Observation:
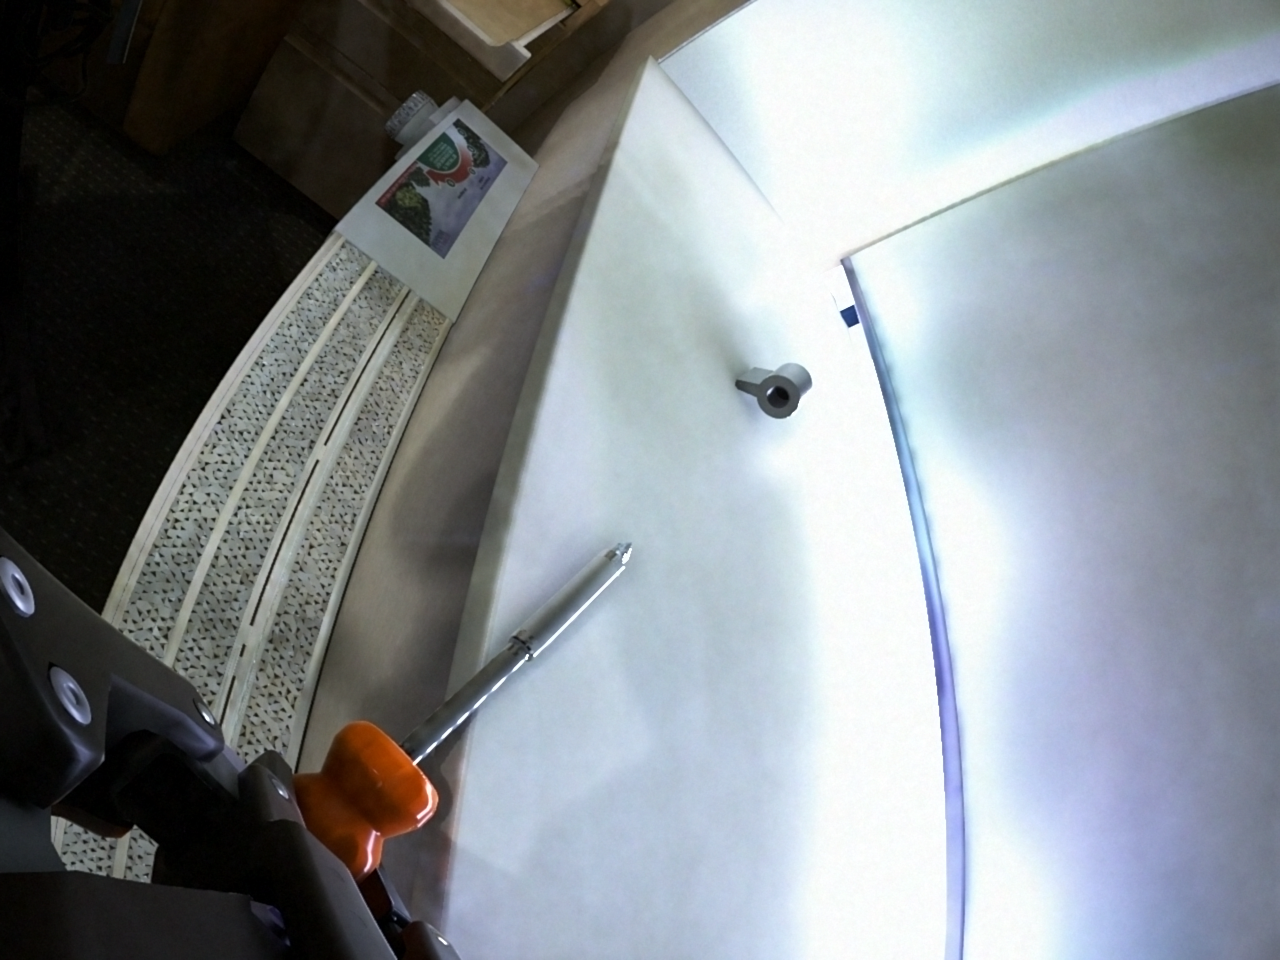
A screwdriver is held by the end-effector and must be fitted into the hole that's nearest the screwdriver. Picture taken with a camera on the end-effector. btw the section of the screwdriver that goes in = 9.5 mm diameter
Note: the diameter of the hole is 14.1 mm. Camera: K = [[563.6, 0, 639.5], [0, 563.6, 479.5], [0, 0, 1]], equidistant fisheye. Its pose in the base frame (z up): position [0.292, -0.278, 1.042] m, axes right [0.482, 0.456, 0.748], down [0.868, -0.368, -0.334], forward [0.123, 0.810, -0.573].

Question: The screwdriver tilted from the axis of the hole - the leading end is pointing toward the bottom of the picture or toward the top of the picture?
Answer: Up

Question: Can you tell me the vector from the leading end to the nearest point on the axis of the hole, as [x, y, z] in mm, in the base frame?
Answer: [-2.6, 0.0, 7.1]

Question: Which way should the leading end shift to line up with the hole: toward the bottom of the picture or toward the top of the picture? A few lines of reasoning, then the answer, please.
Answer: Leading end at [630, 542], hole at [778, 397]
Gap along the axis ≈ 181.5 mm
Pushed straight in, it lands at [770, 405]
Its miss has a component of 9.4 px toward the bottom of the picture
Scale that way ≈ 1.57 px/mm
Offset = 9.4 / 1.57 = 6.0 mm
Final answer: Up

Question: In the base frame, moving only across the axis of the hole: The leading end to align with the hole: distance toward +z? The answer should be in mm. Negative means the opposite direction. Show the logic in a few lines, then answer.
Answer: Move to the right ≈ 4.6 mm, along [0.54, 0.00, 0.84]
Move toward the bottom of the picture ≈ -6.0 mm, along [0.84, 0.00, -0.54]
z: 4.6 × 0.84 + -6.0 × -0.54 = 7.1 mm
Final answer: 7.1

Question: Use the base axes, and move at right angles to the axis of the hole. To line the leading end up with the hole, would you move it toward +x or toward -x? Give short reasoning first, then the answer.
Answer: Move to the right ≈ 4.6 mm, along [0.54, 0.00, 0.84]
Move toward the bottom of the picture ≈ -6.0 mm, along [0.84, 0.00, -0.54]
x: 4.6 × 0.54 + -6.0 × 0.84 = -2.6 mm
Final answer: -x

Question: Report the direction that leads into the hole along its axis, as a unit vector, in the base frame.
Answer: [0.00, 1.00, 0.00]

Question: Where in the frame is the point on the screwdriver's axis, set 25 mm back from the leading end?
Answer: [588, 584]

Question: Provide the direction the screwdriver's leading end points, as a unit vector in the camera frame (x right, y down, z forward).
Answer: [0.51, -0.44, 0.74]
